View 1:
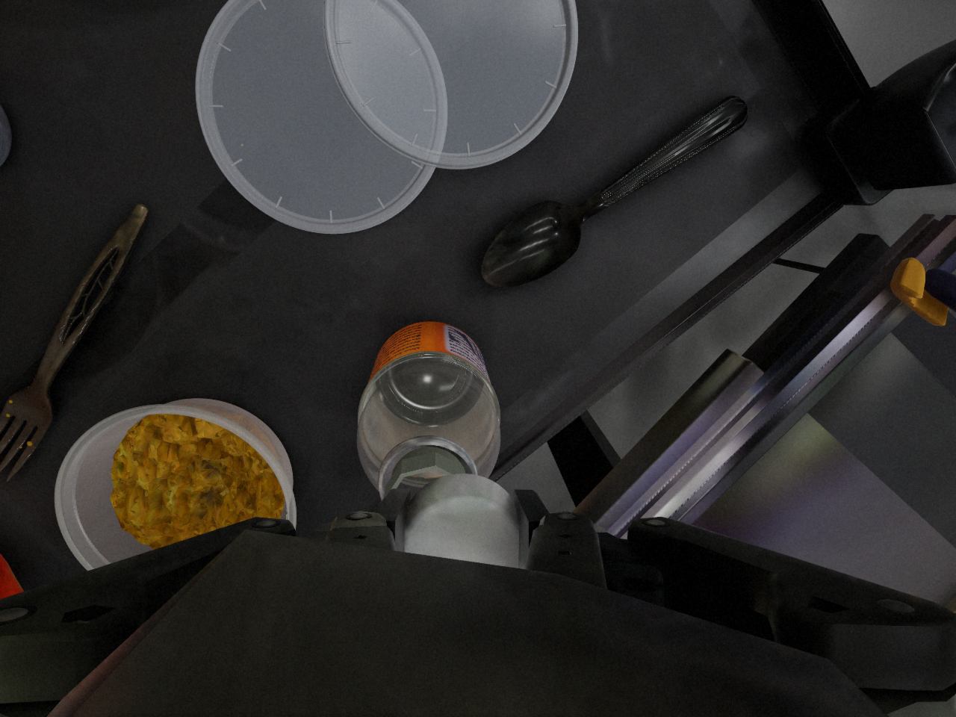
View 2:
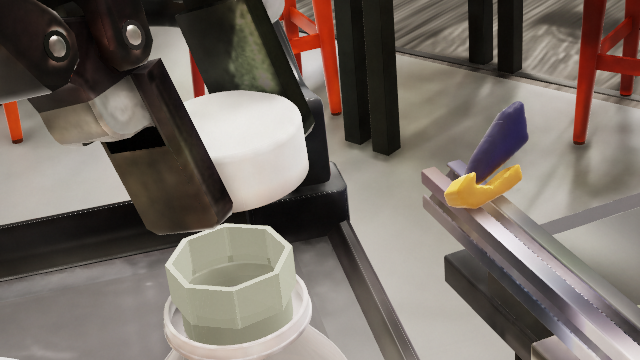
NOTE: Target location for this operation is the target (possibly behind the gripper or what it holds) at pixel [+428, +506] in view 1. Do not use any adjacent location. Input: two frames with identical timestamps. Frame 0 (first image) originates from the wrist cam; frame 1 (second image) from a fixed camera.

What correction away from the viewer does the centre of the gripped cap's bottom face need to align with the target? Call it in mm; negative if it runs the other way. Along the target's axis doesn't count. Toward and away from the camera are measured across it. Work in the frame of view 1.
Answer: 2.2

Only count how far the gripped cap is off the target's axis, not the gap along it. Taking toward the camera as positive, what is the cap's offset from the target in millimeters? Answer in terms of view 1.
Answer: 2.2 mm

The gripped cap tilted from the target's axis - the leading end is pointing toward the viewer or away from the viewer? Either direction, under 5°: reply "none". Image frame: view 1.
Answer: none
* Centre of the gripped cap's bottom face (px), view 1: (461,525)
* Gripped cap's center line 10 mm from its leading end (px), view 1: (462,545)
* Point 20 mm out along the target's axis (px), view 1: (427,542)
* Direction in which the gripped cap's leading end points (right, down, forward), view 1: [-0.05, -0.28, 0.96]
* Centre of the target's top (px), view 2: (228,255)
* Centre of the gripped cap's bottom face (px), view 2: (234,174)
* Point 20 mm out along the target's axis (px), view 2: (216,178)
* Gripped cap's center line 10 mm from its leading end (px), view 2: (227,136)
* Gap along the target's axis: 15.4 mm
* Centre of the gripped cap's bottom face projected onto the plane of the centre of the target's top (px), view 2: (242,231)
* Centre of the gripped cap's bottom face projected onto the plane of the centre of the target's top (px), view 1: (459,498)

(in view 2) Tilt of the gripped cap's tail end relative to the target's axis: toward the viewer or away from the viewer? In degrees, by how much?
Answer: 1° toward

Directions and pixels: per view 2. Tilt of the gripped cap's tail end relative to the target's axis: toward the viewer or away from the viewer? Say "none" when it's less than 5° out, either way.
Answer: none
